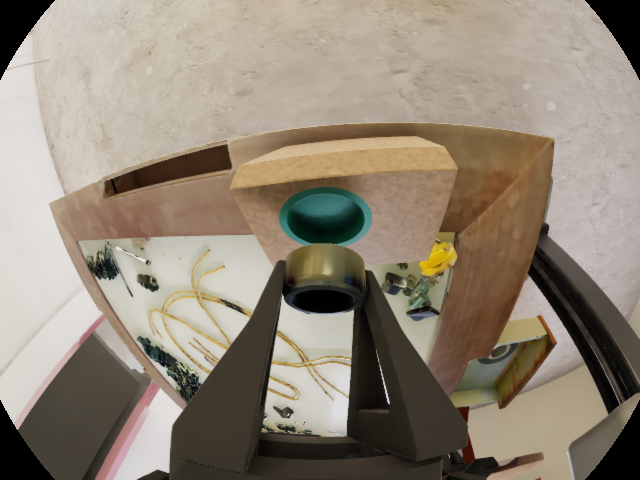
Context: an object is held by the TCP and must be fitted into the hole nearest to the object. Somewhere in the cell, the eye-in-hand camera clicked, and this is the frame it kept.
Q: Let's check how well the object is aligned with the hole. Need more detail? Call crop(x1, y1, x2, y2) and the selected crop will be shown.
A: crop(220, 150, 410, 340)
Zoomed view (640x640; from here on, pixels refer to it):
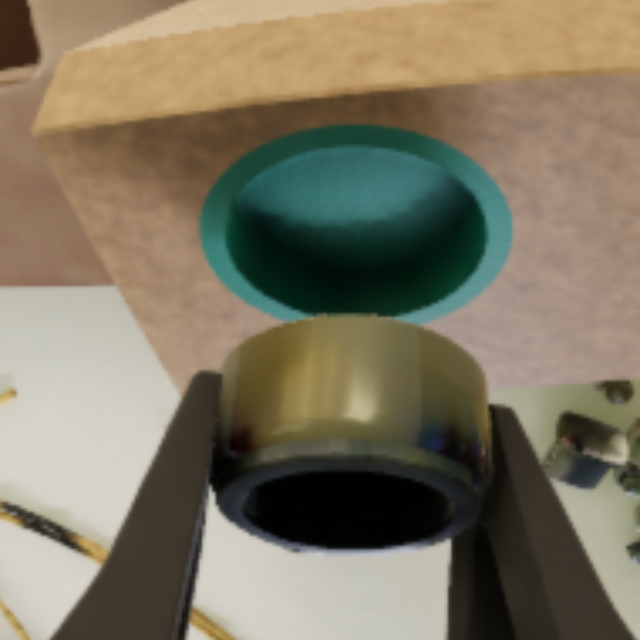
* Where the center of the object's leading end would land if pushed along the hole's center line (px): [353, 268]
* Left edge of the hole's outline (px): [225, 242]
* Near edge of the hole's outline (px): [357, 145]
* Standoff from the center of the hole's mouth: 20 mm
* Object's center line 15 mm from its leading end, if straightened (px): [350, 492]
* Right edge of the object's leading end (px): [485, 390]
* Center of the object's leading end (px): [352, 388]
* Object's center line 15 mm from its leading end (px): [348, 492]
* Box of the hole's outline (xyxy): [224, 146, 487, 320]
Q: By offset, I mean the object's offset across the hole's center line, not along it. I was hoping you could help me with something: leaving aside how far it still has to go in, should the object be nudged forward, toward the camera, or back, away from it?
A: forward
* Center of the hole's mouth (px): [355, 243]
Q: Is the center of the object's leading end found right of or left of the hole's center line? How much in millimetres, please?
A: 0 mm
